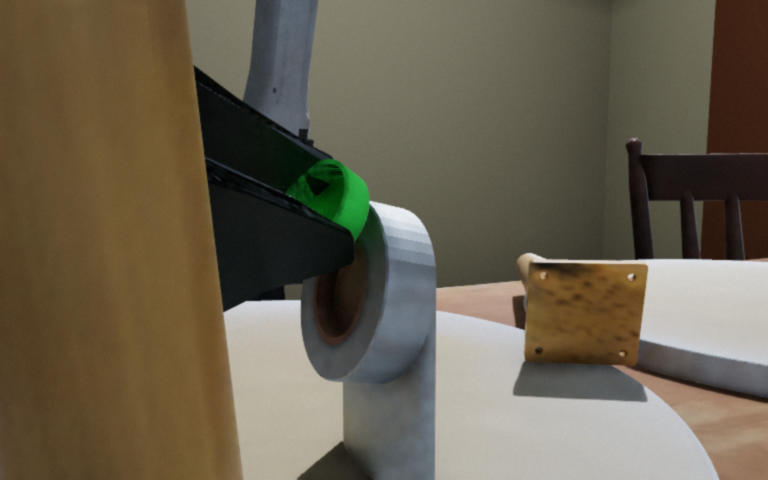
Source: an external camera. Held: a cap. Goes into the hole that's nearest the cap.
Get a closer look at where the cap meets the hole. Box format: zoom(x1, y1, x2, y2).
zoom(160, 40, 510, 390)
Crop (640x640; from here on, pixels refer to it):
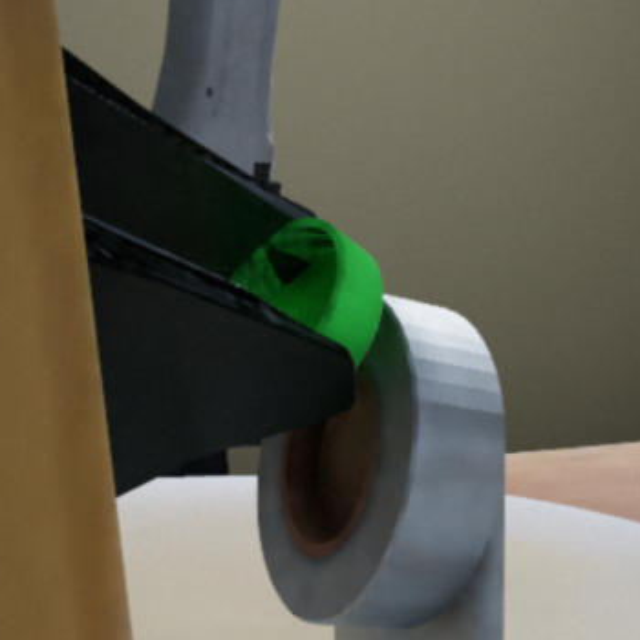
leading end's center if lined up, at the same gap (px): (299, 449)
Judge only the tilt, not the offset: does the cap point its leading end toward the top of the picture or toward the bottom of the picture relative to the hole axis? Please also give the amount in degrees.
down, 15 degrees
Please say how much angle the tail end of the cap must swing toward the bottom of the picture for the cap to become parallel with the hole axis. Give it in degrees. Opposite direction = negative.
+15
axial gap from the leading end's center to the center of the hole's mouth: 5.4 mm
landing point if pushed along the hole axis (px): (346, 333)
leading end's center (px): (321, 328)
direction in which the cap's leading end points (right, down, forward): [0.63, 0.41, 0.66]
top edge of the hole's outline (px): (341, 363)
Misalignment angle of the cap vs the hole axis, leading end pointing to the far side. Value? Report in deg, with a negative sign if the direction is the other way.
+14
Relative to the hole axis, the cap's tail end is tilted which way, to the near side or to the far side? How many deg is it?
near side, 14 degrees
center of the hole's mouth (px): (325, 452)
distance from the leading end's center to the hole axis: 22.4 mm
